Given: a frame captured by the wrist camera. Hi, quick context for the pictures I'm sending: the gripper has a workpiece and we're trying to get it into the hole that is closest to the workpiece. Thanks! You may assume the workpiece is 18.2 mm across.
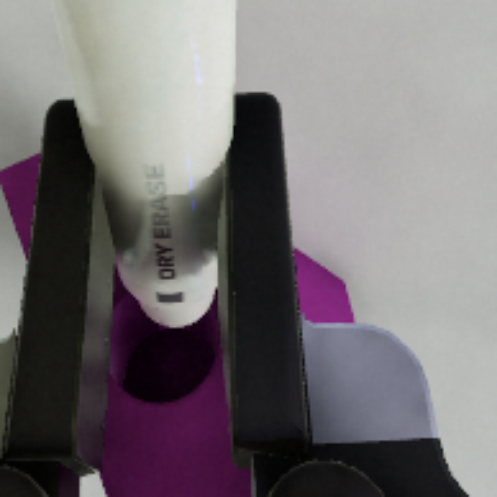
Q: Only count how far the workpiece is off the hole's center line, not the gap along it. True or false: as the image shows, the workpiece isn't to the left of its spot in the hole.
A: True
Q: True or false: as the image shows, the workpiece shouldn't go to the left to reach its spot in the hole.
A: False
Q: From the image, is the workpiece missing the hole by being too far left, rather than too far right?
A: No
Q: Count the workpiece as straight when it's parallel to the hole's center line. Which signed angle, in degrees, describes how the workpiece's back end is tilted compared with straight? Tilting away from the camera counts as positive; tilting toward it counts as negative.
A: +1.7°
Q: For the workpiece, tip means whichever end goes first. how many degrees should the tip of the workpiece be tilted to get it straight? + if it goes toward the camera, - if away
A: -1.7°
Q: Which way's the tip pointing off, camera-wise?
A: Toward the camera.
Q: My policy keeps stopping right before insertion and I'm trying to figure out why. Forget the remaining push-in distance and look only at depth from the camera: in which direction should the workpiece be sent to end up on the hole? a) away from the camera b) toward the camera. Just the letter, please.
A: b
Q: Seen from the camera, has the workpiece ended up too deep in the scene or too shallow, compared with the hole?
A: Too deep
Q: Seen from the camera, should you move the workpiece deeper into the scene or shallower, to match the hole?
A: Shallower
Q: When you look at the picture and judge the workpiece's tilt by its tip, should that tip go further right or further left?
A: The tip should go further right.
